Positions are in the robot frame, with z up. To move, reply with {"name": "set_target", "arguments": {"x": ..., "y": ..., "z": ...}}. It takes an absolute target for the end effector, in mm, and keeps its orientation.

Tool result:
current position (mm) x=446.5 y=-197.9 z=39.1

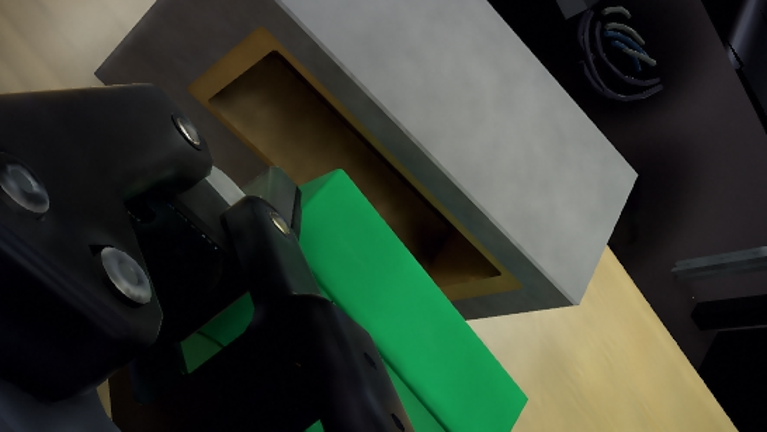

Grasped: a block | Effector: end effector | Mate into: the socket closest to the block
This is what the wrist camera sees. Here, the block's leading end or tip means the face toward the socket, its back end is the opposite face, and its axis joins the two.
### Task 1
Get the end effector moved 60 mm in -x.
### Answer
{"name": "set_target", "arguments": {"x": 386.5, "y": -197.9, "z": 39.1}}
